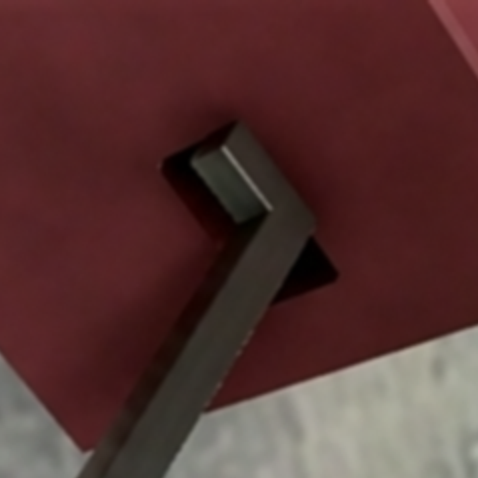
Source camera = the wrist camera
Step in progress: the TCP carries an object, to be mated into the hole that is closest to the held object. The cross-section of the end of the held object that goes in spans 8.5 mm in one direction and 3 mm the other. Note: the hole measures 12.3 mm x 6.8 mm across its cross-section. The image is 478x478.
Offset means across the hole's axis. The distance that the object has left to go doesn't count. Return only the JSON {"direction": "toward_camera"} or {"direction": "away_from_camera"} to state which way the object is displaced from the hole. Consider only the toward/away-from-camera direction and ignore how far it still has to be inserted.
{"direction": "toward_camera"}
